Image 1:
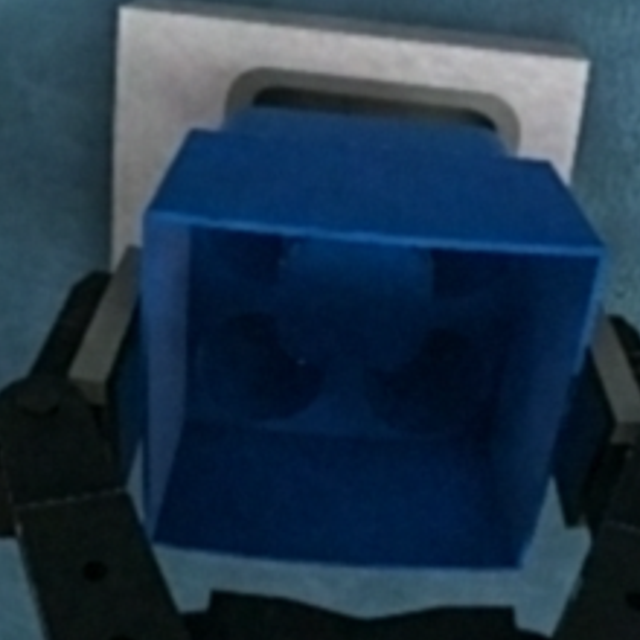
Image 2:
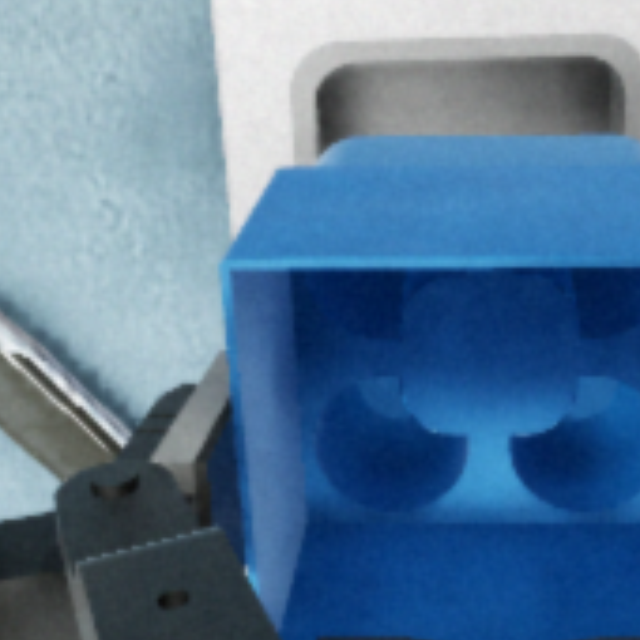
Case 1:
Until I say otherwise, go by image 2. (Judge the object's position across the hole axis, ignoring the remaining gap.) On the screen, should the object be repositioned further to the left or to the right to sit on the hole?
It should be repositioned further to the right.
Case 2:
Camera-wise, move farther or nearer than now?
Nearer
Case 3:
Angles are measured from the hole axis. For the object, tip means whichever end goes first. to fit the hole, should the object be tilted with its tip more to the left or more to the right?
left
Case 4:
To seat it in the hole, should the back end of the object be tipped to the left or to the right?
right
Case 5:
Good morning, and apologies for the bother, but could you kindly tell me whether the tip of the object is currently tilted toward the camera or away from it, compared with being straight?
Away
